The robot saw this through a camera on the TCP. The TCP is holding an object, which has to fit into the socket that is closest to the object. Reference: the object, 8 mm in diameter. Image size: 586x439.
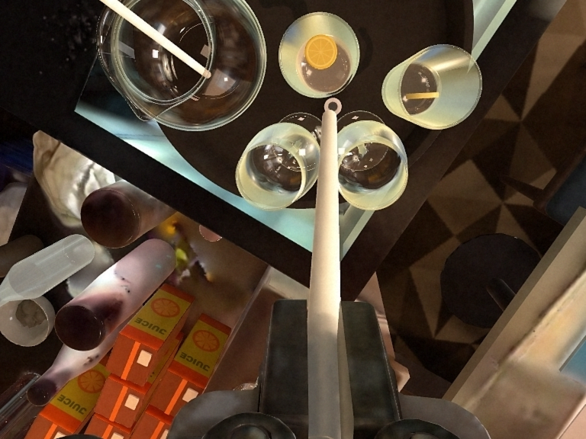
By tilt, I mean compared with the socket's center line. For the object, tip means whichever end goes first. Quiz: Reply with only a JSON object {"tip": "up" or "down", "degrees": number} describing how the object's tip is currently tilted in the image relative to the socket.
{"tip": "up", "degrees": 14}
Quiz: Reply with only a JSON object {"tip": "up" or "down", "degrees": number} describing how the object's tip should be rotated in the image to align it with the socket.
{"tip": "down", "degrees": 14}
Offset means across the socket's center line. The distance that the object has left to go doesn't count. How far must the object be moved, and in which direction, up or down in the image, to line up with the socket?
1.5 mm up
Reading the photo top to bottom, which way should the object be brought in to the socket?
Toward the top
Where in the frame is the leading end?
(329, 116)
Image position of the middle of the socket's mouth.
(332, 106)
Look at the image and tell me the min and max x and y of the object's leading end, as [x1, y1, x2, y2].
[322, 109, 336, 123]
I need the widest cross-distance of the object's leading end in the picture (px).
14
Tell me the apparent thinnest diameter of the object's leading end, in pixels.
14
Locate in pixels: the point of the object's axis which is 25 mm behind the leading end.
(329, 130)
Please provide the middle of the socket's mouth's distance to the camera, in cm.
46.4 cm
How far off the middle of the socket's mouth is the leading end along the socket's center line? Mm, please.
Hard to tell when looking along the axis: probably 168 to 215 mm. A look from the side would help.
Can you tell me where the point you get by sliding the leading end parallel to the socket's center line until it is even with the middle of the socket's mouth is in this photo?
(332, 108)
